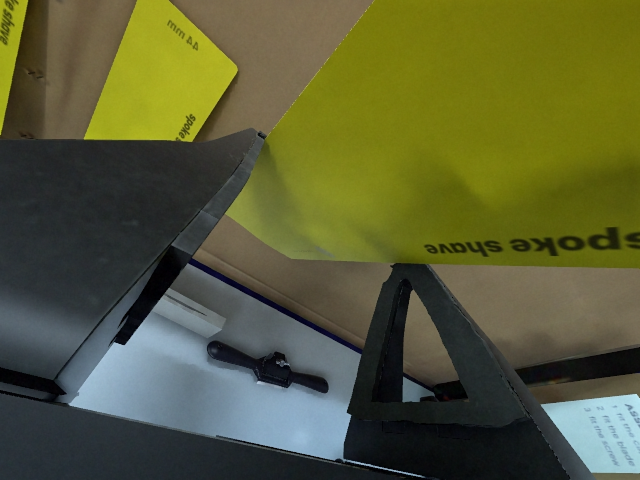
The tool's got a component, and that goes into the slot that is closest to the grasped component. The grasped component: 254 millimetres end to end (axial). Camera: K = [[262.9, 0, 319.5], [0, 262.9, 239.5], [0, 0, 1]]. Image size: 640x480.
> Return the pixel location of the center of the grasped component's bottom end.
[254, 234]
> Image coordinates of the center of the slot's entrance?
[177, 301]
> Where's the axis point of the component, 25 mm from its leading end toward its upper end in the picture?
[263, 232]
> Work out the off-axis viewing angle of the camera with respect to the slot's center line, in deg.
27
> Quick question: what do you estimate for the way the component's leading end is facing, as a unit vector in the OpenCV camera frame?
[-0.48, 0.05, 0.87]
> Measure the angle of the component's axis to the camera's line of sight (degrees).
16
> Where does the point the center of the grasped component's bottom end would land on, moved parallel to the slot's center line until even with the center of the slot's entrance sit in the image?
[178, 302]
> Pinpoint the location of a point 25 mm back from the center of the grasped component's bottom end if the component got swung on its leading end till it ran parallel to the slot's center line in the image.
[272, 218]
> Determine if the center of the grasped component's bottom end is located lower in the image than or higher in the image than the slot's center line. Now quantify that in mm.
1.2 mm lower
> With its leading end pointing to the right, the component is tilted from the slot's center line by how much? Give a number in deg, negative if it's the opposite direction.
7
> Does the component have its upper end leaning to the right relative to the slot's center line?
no
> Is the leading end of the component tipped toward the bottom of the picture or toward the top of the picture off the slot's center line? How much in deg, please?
32 degrees up
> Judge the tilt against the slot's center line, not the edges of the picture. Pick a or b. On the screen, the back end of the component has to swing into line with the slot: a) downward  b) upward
b
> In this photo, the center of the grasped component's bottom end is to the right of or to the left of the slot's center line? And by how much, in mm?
1.5 mm right
